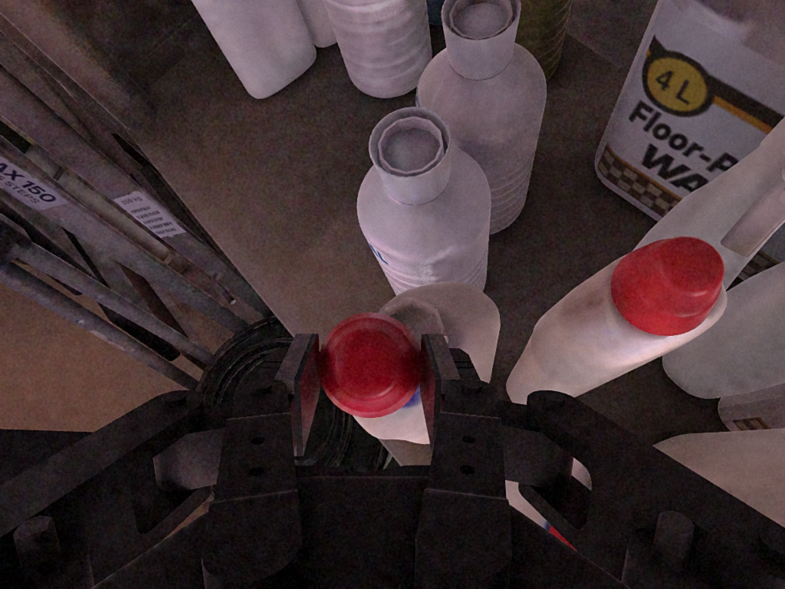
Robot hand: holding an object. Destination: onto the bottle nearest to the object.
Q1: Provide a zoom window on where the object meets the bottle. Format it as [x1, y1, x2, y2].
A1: [250, 250, 530, 530]
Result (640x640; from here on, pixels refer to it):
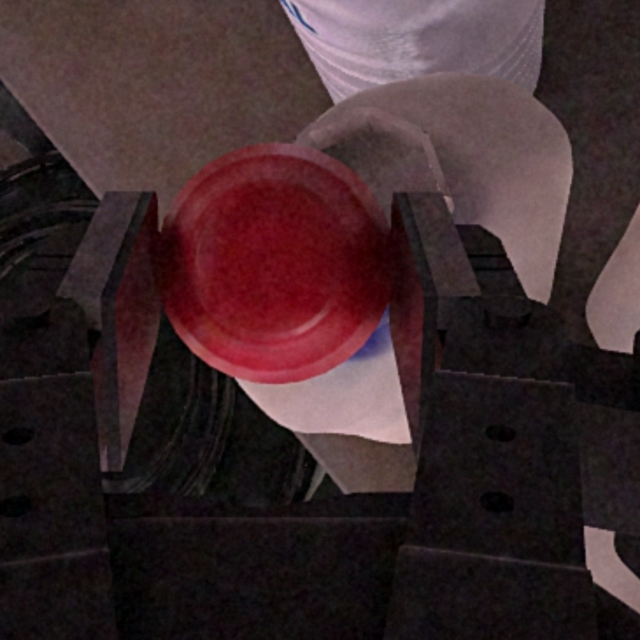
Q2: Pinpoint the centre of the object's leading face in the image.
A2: [275, 261]
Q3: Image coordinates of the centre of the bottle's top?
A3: [358, 188]
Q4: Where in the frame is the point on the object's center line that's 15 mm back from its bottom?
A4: [272, 261]
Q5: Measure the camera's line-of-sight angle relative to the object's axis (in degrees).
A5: 1.8
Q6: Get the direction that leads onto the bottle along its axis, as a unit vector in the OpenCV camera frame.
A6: [0.16, 0.29, 0.94]
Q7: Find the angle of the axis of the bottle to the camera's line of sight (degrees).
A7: 14.6
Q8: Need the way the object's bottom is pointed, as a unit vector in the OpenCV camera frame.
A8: [-0.01, 0.14, 0.99]
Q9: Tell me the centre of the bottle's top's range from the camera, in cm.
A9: 18.1 cm
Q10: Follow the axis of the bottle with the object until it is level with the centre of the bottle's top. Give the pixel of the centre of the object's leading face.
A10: [292, 274]
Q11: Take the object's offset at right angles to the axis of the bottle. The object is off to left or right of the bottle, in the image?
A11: Left
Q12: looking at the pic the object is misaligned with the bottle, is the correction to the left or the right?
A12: to the right
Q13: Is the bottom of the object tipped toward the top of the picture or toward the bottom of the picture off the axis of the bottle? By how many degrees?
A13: 8.8° up
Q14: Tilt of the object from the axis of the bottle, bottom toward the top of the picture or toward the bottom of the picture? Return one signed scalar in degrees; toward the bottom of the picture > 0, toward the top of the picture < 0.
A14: -8.8
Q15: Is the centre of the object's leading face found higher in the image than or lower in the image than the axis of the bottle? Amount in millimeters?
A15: 13.5 mm lower
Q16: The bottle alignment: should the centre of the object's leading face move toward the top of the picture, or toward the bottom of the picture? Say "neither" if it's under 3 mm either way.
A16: up
